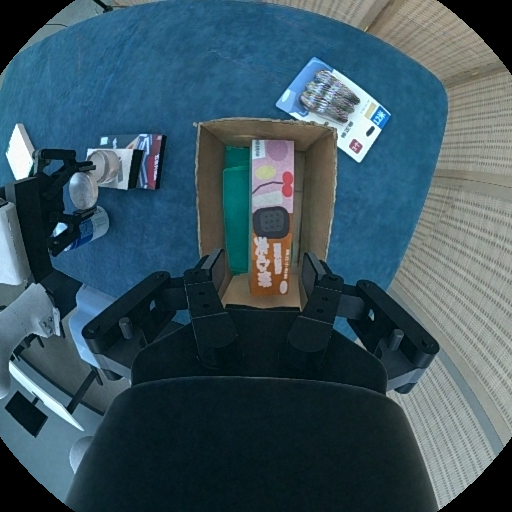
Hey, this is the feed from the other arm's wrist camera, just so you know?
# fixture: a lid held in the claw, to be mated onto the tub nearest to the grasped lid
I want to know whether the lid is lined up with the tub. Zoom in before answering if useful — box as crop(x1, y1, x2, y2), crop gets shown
crop(10, 110, 130, 230)
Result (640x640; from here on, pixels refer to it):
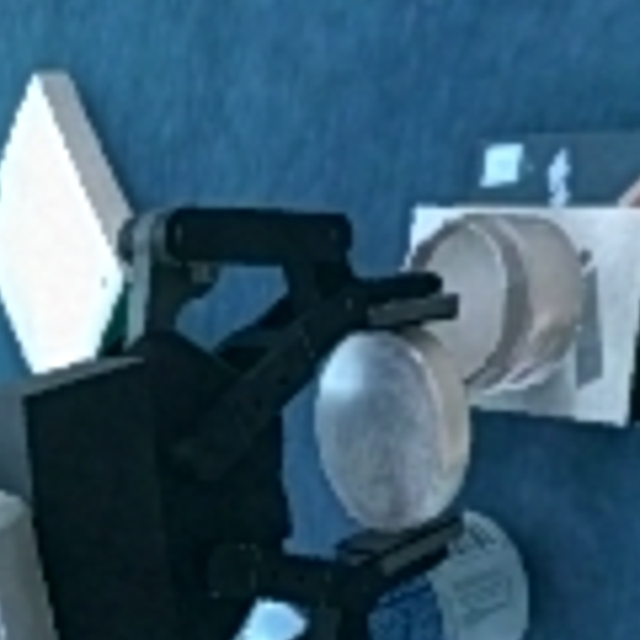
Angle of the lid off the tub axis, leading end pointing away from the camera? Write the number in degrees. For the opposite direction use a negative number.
-1.3
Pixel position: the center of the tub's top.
(447, 305)
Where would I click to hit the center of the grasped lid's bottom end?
(404, 421)
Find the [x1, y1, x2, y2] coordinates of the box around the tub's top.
[393, 219, 507, 390]
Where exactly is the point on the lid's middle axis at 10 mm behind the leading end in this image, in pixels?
(380, 429)
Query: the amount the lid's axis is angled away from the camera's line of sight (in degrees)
48.6
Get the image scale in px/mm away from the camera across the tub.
2.3
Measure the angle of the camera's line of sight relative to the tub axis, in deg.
44.6
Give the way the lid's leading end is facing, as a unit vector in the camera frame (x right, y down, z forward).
[0.08, -0.44, 0.89]
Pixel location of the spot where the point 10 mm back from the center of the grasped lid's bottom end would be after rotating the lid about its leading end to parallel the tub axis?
(380, 426)
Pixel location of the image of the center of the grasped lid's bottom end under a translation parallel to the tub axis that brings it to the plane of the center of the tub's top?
(456, 411)
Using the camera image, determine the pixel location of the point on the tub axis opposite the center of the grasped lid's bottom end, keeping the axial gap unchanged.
(395, 309)
